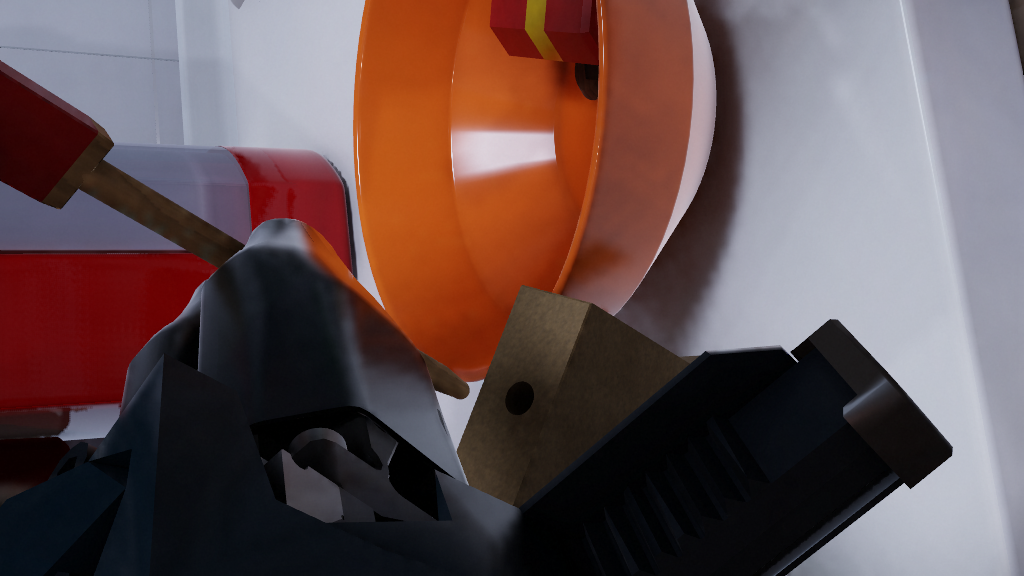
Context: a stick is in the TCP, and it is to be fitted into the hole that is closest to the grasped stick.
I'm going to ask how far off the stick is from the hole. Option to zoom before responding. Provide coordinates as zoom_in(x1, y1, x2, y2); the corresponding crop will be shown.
zoom_in(400, 320, 560, 480)
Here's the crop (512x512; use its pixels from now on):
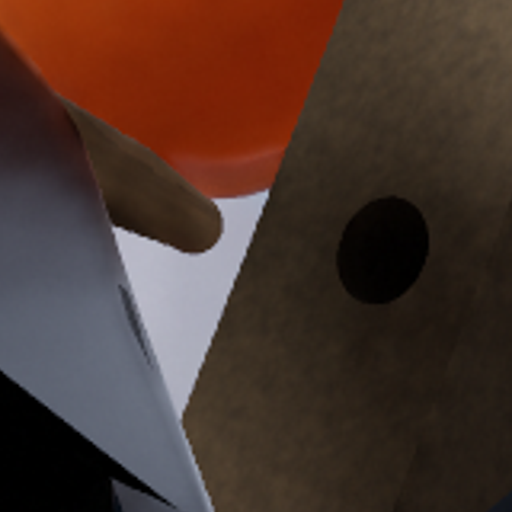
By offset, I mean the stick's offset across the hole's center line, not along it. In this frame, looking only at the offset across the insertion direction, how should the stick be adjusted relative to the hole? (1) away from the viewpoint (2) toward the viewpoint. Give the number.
1
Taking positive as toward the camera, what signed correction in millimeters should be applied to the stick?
-1 mm
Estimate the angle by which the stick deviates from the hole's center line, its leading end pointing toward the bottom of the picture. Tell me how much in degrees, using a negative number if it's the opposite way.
5
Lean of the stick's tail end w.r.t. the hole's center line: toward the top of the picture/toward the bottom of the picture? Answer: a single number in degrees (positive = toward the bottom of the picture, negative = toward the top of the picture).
-5
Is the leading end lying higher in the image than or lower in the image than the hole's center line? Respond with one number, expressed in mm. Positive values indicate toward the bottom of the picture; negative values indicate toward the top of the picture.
3
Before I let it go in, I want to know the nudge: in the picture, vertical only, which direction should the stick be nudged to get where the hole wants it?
Up
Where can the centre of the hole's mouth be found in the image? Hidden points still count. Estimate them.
[382, 250]
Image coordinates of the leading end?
[210, 234]
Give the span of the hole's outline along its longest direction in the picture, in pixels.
112
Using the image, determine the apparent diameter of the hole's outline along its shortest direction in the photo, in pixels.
87
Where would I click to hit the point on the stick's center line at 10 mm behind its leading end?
[111, 176]
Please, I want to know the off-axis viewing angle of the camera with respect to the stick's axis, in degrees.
42
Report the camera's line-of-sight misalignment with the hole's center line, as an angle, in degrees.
38
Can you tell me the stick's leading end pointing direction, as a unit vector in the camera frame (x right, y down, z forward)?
[0.54, 0.41, 0.73]
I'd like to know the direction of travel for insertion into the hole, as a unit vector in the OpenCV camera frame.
[0.57, 0.33, 0.75]
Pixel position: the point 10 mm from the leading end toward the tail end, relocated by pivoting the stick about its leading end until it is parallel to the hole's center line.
[106, 189]
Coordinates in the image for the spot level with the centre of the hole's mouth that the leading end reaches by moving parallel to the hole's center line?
[373, 304]
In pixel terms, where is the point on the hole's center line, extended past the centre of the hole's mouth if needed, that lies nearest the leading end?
[221, 177]
